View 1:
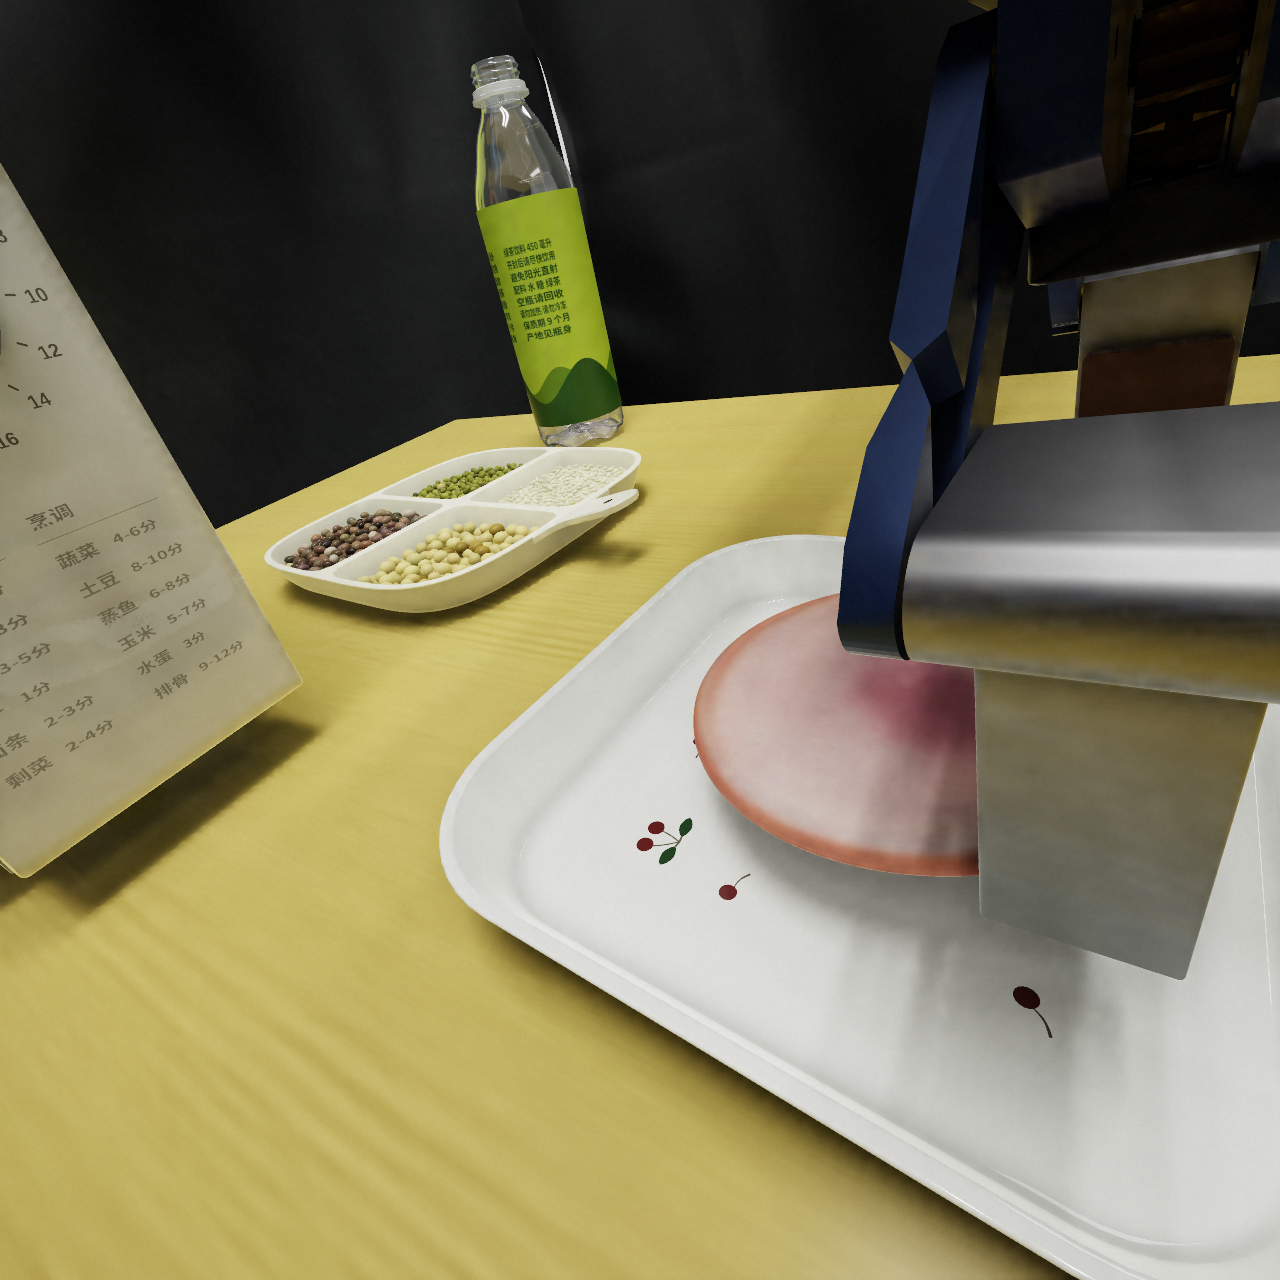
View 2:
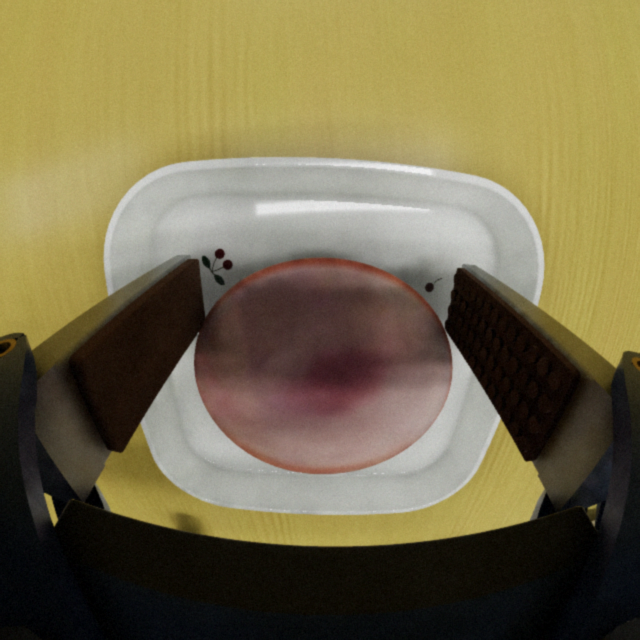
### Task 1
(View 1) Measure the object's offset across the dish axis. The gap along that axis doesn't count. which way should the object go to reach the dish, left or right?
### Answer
left
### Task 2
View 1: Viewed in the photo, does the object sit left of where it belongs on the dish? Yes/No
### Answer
No
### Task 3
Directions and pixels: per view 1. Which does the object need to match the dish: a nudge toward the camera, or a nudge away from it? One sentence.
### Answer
It needs a nudge away from the camera.
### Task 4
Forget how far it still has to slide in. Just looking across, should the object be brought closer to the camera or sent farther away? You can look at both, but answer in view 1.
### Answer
farther away
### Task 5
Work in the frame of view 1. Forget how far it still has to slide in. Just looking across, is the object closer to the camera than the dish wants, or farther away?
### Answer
closer
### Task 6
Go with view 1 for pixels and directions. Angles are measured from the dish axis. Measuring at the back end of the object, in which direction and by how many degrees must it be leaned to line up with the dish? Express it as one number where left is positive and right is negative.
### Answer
-3°
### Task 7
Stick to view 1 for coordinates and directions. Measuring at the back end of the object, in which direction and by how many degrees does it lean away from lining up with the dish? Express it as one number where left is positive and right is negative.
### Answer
+3°
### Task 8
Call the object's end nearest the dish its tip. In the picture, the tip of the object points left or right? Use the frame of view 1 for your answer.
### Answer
right
